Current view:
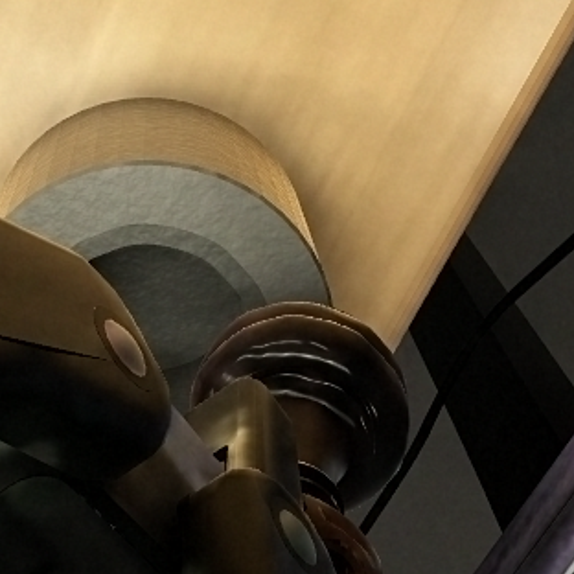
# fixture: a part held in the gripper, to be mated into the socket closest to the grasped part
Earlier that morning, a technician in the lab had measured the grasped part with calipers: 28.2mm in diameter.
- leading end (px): [300, 394]
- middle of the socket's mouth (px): [146, 340]
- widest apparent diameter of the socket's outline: 207 px
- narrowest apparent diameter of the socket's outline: 185 px
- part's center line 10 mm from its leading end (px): [296, 432]
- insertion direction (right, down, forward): [-0.02, -0.35, 0.94]
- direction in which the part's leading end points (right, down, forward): [0.15, -0.31, 0.94]
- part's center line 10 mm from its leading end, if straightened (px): [310, 435]
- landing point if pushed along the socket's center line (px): [287, 340]

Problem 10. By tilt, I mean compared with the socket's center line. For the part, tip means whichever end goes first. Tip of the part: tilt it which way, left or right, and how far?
10.0° to the left

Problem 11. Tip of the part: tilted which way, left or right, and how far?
10.0° to the right

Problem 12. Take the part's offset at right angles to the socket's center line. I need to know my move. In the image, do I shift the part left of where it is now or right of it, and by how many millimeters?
Left of it, 20.5 mm

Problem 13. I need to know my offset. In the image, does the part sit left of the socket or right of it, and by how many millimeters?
Right of it, 20.5 mm

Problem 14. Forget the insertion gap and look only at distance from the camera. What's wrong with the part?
Too far from the camera.

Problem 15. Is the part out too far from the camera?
Yes
